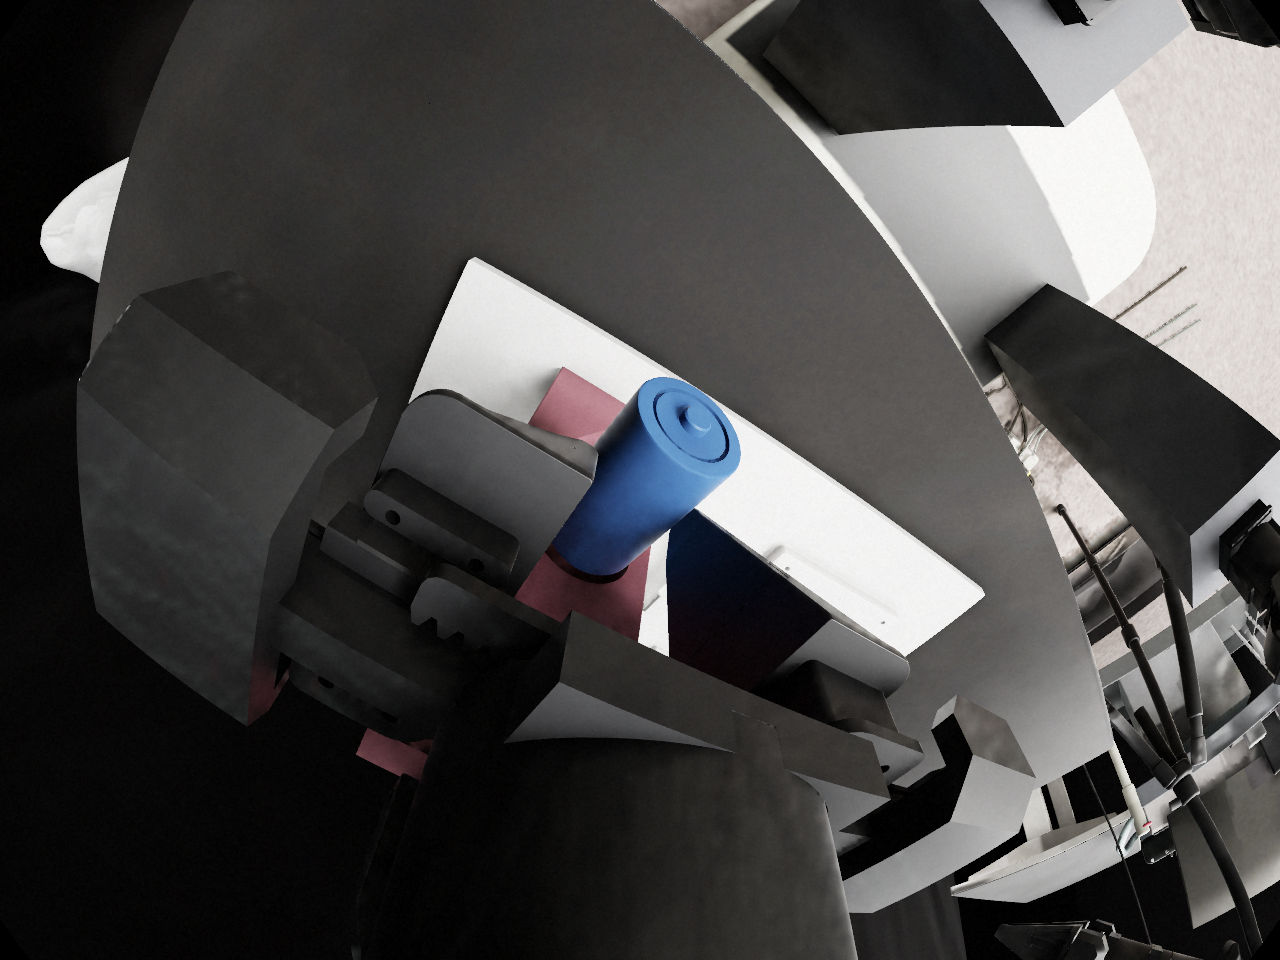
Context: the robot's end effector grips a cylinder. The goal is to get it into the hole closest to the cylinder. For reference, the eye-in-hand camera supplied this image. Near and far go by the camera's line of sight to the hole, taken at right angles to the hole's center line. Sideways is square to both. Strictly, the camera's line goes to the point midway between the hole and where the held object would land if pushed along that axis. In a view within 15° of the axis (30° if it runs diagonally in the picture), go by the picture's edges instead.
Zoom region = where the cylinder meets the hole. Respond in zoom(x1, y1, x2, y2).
zoom(470, 300, 790, 620)
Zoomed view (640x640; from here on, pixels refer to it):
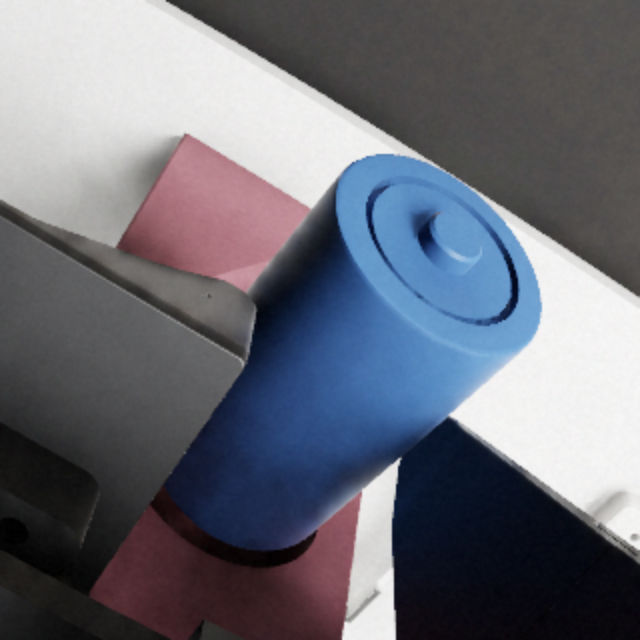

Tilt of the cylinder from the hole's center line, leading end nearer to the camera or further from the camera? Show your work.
If it were straight, the cylinder would be seen about 51° from end-on
It's seen about 41° from end-on
Its back end leans 51 - 41 = 10° nearer to the camera, so its leading end points further from the camera
Answer: Further
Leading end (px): [241, 461]
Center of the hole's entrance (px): [227, 476]
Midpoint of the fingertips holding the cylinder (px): [335, 376]
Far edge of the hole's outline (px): [267, 425]
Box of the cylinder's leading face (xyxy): [148, 375, 327, 553]
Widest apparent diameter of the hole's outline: 216 px
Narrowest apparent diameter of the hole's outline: 140 px
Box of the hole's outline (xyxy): [128, 393, 319, 567]
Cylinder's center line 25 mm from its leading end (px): [317, 381]
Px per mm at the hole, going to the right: 6.0
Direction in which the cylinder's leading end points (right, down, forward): [-0.52, 0.54, 0.66]
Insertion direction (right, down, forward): [-0.54, 0.67, 0.52]
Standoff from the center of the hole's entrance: 4.1 mm
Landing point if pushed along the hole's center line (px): [229, 475]
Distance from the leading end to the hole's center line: 0.5 mm
